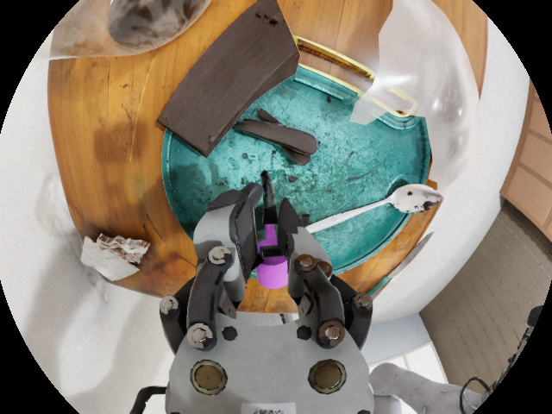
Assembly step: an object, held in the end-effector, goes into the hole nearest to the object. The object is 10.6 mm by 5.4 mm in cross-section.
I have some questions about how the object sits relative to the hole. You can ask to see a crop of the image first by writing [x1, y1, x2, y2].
[210, 140, 340, 270]
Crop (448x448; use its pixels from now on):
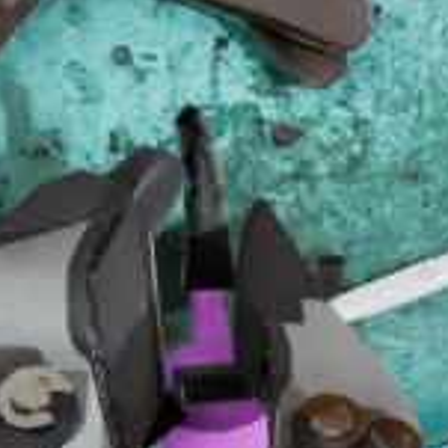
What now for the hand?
Swing the object's back end 6° away from the camera, pivoting on its leading end. Twist it 3° counterclockwise, as seen from its back end. Then push it straight in.
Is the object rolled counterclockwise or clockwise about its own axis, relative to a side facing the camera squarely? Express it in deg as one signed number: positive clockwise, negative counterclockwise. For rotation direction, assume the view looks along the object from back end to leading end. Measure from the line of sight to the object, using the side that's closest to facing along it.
2
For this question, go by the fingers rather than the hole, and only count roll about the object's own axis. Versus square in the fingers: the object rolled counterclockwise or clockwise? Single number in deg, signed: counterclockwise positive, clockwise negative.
1
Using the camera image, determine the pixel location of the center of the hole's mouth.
(215,383)
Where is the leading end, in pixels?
(208,284)
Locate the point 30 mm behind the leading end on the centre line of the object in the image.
(197,157)
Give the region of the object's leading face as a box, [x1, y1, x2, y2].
[182, 274, 235, 295]
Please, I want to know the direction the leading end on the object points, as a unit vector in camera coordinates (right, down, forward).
[0.05, 0.78, 0.62]
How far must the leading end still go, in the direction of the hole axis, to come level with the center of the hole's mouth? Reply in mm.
28 mm
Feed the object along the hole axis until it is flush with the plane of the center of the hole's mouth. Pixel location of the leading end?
(215,382)
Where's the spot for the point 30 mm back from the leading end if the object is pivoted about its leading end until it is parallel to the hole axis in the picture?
(199,148)
